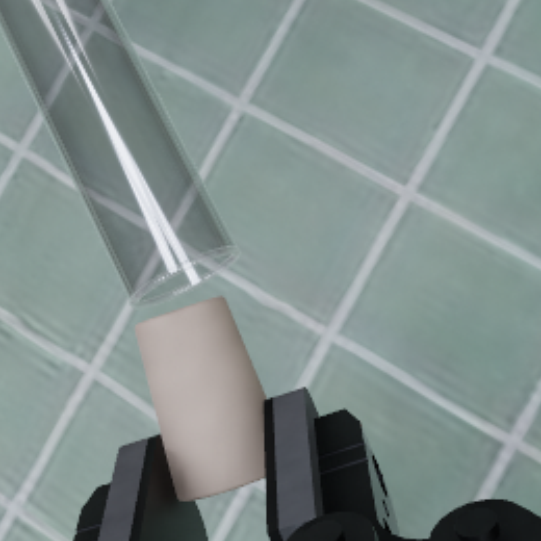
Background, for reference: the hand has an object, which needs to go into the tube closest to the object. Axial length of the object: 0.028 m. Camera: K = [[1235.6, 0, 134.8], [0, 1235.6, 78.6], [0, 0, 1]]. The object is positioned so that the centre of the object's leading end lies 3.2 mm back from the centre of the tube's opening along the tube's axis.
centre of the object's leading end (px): (178, 310)
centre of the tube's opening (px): (187, 281)
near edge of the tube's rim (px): (183, 272)
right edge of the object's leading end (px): (224, 294)
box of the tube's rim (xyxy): [138, 255, 234, 306]
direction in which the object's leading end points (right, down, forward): [-0.31, -0.93, 0.21]
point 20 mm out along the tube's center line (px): (244, 396)
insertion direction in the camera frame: [-0.43, -0.84, 0.33]
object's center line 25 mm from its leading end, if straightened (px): (250, 456)
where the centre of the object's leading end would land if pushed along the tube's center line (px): (170, 292)
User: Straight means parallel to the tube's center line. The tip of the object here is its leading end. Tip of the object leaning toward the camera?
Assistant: Yes
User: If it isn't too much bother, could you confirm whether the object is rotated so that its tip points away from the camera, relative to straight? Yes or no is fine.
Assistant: No
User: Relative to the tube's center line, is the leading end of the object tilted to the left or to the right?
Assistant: right
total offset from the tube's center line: 4 mm
